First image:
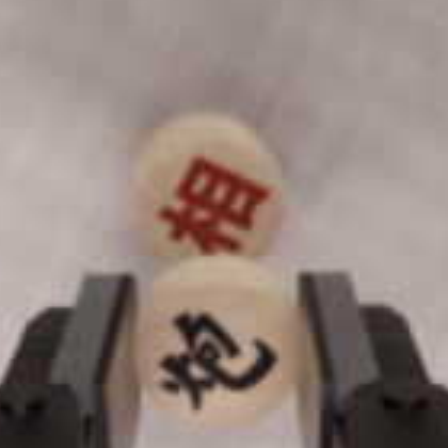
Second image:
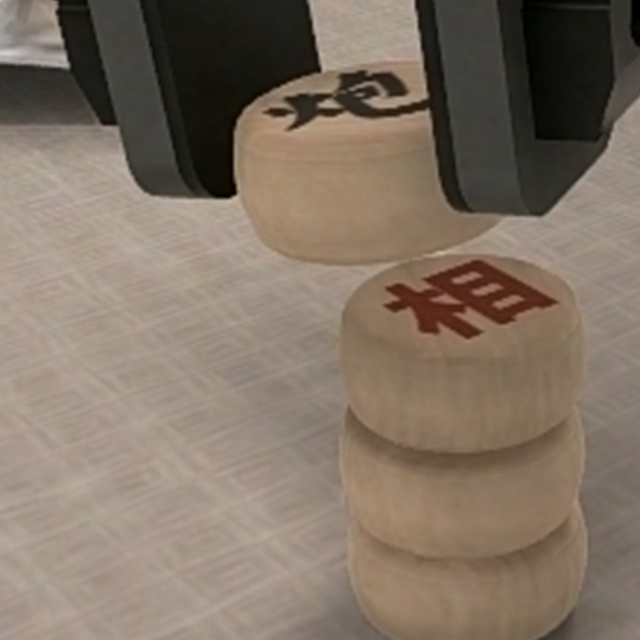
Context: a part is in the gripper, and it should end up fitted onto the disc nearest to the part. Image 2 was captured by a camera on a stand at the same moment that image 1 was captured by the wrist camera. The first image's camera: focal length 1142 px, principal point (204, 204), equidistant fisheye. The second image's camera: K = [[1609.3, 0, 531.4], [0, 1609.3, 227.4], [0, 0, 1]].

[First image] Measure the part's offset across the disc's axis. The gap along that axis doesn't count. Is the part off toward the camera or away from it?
away

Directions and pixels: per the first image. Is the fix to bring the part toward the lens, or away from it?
Toward the lens, 12.7 mm.

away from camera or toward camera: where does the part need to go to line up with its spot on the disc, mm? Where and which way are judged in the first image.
toward camera, 12.7 mm

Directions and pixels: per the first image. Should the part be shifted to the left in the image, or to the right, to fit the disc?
It should be shifted to the right.

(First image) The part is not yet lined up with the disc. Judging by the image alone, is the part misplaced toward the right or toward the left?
Toward the left

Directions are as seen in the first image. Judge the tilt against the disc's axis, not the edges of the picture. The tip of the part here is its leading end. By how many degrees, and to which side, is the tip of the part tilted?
6° to the right

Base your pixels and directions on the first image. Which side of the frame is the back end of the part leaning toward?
Left

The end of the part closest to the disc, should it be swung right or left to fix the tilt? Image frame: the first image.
It should be swung left.
